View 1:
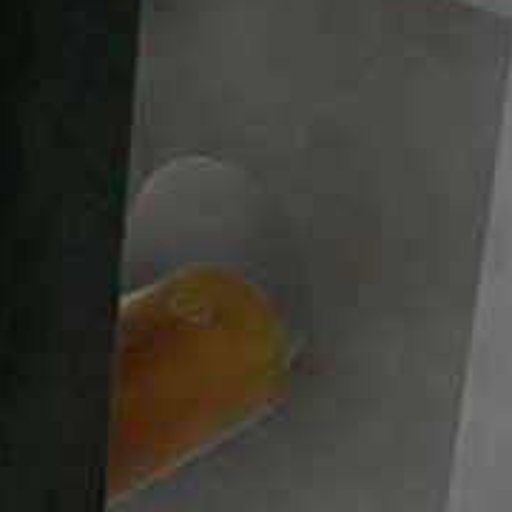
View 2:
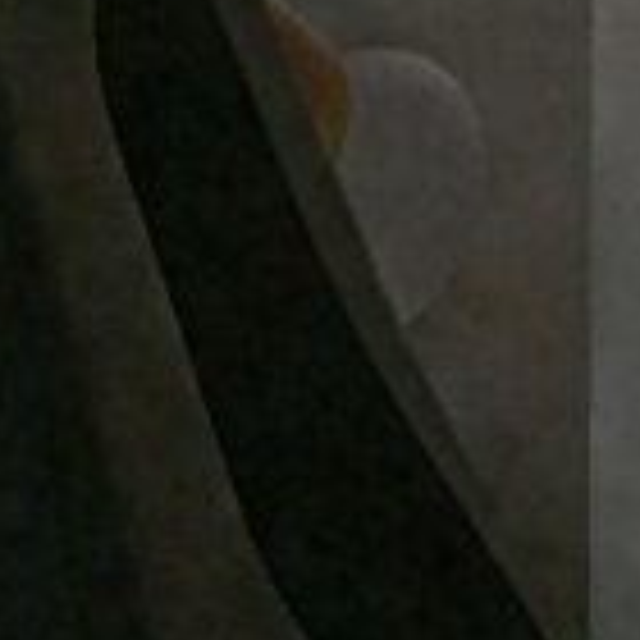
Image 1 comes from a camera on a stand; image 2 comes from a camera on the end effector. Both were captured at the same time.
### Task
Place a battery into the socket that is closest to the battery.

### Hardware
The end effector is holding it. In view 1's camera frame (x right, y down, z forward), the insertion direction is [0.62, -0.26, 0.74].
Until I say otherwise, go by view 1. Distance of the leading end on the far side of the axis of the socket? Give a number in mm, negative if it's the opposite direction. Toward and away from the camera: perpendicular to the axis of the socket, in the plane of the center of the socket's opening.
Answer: -1.4
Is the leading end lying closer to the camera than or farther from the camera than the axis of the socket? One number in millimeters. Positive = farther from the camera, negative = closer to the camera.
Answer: -1.4
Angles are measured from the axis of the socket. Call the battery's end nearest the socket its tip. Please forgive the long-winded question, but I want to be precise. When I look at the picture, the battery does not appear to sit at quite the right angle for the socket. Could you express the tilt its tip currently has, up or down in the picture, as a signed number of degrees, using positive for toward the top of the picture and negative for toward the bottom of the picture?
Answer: +3°
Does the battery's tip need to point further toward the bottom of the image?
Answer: Yes
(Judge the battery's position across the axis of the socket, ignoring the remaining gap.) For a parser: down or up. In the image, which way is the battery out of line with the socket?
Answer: down
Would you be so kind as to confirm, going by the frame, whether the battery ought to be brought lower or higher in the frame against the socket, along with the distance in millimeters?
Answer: Higher, 4.0 mm
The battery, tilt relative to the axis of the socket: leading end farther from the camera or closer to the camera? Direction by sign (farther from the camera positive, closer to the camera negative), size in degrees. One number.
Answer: -1
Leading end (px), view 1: [237, 335]
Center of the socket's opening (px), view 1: [216, 273]
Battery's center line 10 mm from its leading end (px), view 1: [128, 393]
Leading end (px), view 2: [282, 140]
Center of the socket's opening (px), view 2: [357, 192]
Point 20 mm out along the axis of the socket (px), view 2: [159, 31]
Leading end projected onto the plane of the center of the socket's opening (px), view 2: [300, 154]
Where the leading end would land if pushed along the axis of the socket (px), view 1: [257, 327]
